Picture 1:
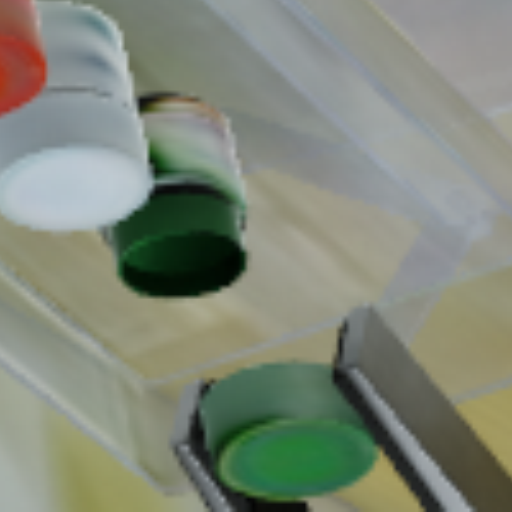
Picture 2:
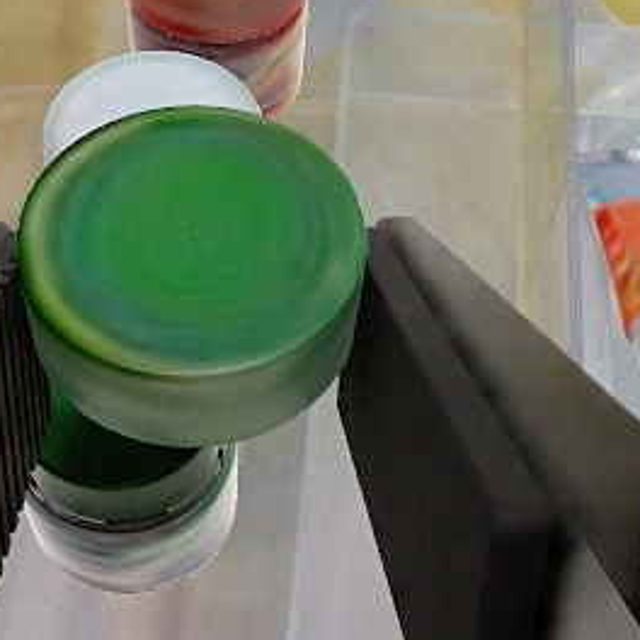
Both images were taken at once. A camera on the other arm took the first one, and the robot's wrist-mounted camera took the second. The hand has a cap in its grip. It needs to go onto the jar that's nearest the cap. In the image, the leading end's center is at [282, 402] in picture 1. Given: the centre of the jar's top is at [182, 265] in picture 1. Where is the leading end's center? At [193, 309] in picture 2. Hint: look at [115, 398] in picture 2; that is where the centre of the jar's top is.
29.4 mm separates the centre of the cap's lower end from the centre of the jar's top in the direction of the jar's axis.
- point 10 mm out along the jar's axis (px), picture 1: [192, 312]
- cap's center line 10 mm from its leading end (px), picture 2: [191, 241]
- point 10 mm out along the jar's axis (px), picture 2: [107, 353]
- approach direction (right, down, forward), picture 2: [0.02, 0.42, 0.91]
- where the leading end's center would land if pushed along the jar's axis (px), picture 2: [199, 452]
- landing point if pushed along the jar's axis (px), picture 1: [248, 261]
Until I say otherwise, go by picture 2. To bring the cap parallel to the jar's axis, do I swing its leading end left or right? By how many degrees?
0°
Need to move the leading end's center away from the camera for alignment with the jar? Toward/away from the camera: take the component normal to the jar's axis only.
yes
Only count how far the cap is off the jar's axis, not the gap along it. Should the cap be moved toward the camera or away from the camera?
away from the camera
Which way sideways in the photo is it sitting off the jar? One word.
right
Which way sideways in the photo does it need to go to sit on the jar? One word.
left
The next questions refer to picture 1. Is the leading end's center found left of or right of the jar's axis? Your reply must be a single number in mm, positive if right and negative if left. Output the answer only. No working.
13.9
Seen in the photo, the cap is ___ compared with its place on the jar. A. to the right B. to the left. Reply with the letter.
A
